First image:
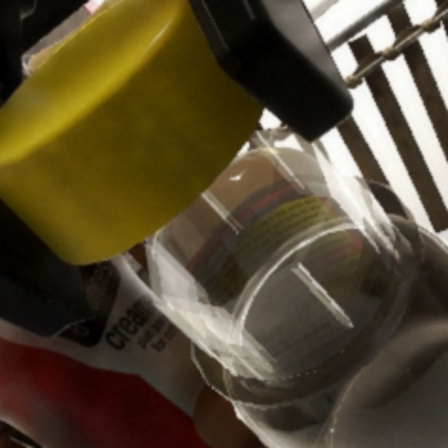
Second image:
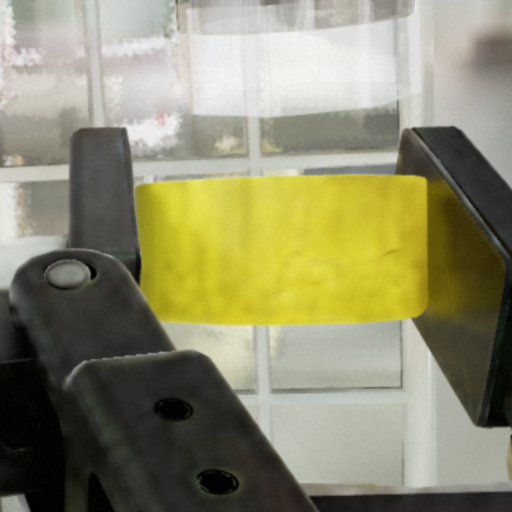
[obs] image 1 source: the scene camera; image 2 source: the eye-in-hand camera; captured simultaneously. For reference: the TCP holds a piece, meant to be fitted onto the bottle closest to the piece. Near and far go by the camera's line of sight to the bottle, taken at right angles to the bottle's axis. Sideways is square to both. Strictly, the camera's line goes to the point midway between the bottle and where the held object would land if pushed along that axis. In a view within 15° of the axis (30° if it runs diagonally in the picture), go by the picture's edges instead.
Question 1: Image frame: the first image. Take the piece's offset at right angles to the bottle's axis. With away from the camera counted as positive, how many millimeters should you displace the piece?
-7.1 mm
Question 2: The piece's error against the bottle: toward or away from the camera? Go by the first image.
Away
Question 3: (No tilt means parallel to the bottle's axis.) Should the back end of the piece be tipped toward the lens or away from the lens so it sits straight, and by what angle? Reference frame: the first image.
Toward the lens, 14°
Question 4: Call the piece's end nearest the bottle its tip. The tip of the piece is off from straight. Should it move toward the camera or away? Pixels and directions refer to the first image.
away
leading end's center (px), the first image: (163, 160)
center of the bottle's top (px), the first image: (237, 216)
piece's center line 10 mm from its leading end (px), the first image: (110, 103)
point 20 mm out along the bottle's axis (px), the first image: (142, 115)
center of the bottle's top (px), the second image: (297, 99)
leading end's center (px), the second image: (277, 182)
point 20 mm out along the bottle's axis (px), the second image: (303, 256)
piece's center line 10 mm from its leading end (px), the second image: (279, 265)
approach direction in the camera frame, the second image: [-0.08, -0.97, -0.23]
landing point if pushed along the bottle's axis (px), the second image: (274, 108)
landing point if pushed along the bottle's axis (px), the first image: (203, 202)
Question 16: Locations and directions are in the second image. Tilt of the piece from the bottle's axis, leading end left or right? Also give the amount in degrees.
1° right
